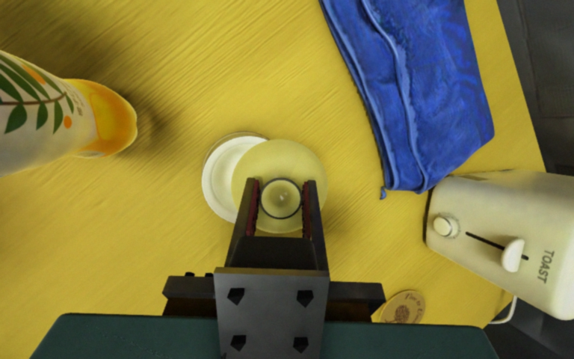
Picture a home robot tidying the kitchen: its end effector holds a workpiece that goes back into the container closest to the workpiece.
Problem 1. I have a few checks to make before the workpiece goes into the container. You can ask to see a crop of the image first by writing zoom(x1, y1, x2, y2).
zoom(140, 70, 340, 270)
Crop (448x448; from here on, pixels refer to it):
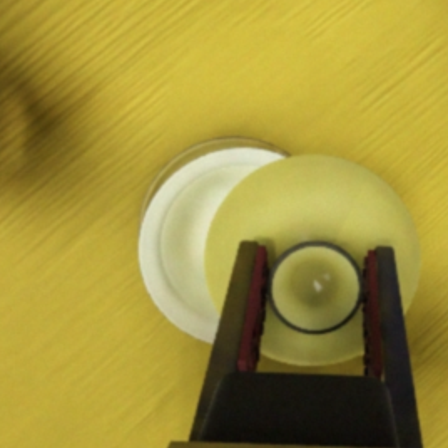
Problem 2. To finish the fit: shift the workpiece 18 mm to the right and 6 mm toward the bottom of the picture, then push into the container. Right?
Not yet. That move goes the wrong way. Swing the workpiece's tail end 12° to the right, pivoting on its leading end. Shift the workpiece 18 mm to the left and 6 mm toward the bottom of the picture. Then slide it straight in.
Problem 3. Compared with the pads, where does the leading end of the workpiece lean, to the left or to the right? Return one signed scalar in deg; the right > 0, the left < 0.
-3
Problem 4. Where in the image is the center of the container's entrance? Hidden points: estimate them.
[247, 251]
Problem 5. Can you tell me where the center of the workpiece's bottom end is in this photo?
[313, 263]
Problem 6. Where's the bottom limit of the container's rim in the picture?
[250, 343]
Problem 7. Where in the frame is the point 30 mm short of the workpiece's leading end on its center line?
[315, 288]
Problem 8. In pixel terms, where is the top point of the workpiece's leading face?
[312, 154]
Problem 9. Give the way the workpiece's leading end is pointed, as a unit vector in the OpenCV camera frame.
[-0.05, -0.20, 0.98]
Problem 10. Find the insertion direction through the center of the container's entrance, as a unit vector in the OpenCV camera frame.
[-0.25, -0.21, 0.94]
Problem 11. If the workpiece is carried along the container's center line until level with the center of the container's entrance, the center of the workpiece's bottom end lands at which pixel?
[287, 234]
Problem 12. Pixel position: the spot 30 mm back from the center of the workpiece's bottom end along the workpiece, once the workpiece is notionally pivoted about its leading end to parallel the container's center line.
[336, 289]
